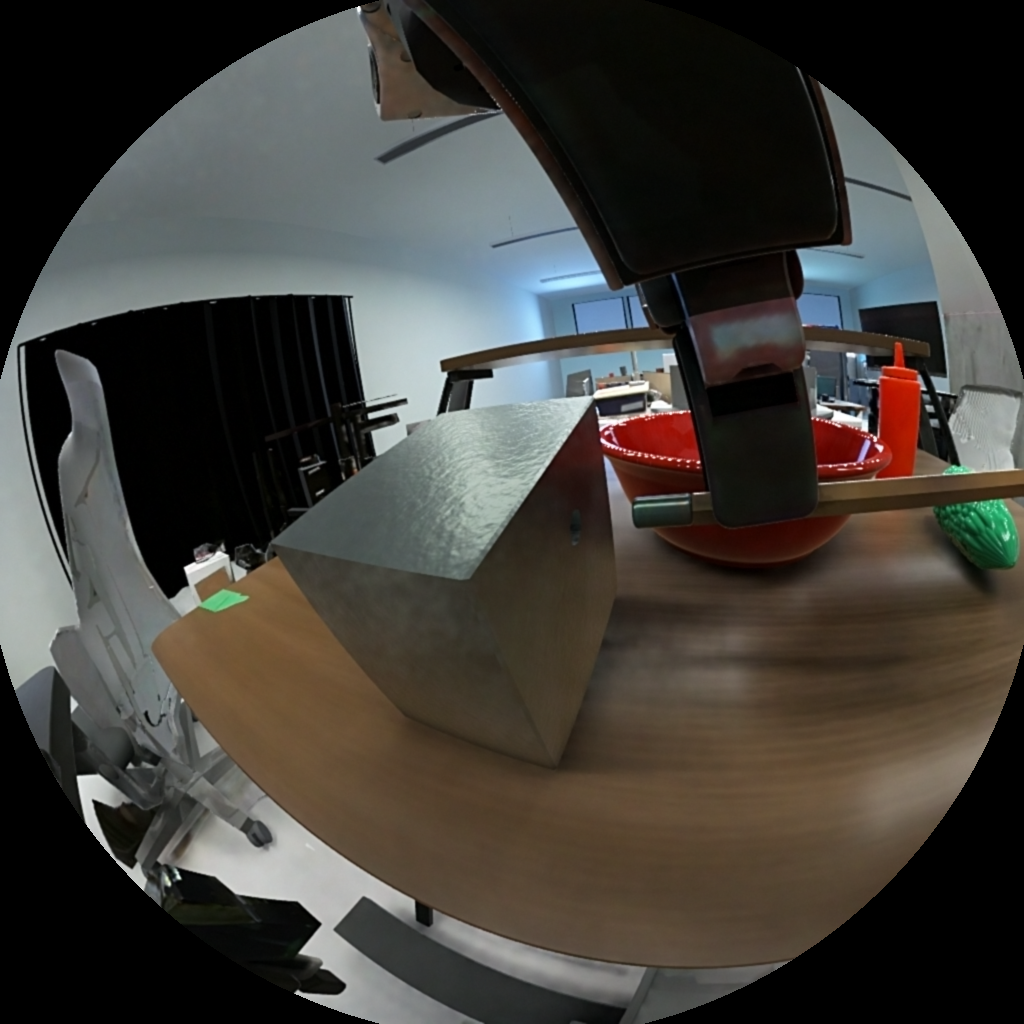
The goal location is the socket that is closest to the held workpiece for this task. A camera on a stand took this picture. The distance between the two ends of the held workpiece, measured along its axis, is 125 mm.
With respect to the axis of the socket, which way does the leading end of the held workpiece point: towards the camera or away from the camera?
away

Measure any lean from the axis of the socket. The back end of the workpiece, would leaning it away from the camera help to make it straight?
Yes

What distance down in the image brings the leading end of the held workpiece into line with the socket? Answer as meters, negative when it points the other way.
0.0034

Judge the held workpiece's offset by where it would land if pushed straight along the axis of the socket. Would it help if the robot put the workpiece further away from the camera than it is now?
No

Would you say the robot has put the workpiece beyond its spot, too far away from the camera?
Yes

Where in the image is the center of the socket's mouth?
x=575, y=527

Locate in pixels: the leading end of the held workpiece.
x=633, y=513

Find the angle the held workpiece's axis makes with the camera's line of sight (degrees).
80

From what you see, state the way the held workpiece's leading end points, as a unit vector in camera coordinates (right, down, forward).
[-0.87, 0.07, 0.49]

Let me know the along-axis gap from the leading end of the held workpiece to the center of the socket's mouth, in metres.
0.0112

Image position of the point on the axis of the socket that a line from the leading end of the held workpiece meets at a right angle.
x=628, y=529

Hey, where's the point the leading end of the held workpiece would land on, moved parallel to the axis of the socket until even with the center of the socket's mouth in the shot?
x=584, y=511
